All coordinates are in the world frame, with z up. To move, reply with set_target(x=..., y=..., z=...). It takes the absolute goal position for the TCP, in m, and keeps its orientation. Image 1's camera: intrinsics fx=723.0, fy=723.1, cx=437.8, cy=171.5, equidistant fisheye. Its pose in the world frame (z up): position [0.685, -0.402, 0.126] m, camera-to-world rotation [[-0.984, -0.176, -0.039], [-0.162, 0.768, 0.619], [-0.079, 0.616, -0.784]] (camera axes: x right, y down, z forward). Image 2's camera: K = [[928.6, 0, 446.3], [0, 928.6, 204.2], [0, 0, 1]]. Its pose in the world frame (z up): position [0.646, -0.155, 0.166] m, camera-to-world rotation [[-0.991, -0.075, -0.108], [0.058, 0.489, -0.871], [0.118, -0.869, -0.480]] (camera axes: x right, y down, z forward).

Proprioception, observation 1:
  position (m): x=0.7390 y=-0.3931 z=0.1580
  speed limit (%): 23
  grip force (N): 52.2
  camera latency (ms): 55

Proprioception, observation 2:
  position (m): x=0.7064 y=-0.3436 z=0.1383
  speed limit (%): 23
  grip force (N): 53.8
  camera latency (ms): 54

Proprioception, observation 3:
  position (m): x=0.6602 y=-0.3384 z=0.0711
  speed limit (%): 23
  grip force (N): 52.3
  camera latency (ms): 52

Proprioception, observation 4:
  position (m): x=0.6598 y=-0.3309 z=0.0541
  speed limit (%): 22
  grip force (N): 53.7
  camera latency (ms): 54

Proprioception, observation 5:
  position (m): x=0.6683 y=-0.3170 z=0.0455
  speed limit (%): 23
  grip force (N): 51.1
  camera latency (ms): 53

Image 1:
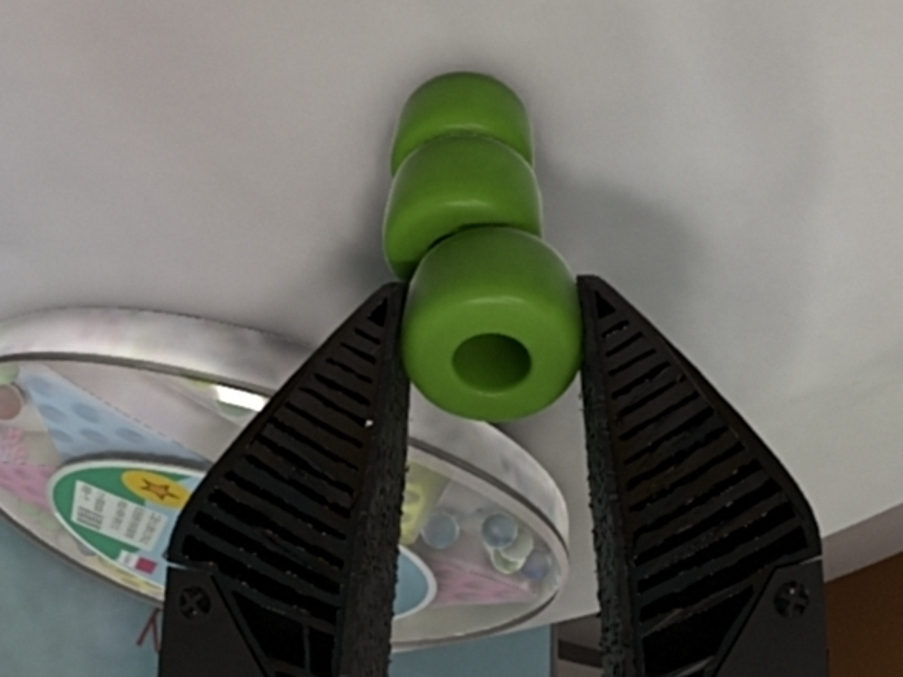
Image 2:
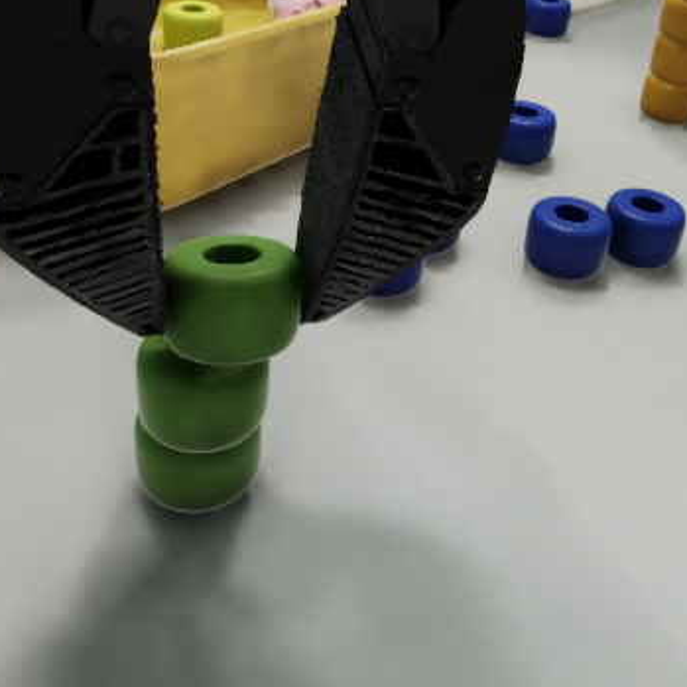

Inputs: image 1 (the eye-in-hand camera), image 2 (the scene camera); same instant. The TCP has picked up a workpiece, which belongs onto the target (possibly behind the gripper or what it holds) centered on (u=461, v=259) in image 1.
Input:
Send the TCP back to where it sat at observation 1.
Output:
set_target(x=0.7390, y=-0.3931, z=0.1580)
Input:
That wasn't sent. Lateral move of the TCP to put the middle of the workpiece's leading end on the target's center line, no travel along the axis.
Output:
set_target(x=0.6745, y=-0.3193, z=0.0455)
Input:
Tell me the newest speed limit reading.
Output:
23%
